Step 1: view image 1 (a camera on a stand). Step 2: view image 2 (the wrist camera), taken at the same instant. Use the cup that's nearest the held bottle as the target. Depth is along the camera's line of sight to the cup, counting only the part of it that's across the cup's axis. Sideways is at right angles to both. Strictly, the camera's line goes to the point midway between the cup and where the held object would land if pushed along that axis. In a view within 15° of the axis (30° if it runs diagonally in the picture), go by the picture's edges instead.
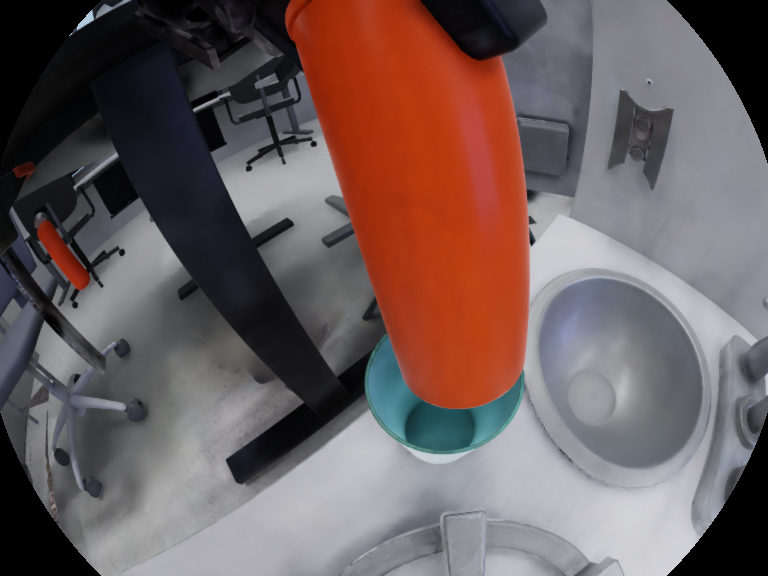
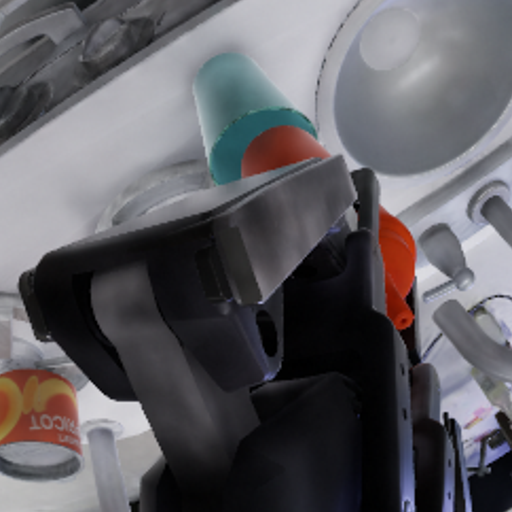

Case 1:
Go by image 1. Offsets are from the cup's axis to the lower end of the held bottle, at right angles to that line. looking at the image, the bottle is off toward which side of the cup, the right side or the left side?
the right side
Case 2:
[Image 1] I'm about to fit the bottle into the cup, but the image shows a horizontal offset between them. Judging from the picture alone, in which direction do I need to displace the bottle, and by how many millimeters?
Left, 4.4 mm.
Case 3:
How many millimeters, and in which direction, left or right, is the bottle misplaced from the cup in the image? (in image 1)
4.4 mm, right
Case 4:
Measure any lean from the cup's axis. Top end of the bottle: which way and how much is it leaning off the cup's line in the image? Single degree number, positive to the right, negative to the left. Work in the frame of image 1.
-10°
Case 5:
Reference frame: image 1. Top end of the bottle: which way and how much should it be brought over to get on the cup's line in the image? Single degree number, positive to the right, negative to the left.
10°
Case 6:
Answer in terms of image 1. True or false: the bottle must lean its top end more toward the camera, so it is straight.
True
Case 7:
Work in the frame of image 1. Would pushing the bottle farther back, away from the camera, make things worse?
Yes
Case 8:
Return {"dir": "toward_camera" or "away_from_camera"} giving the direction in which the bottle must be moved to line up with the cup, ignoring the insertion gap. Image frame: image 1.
{"dir": "toward_camera"}
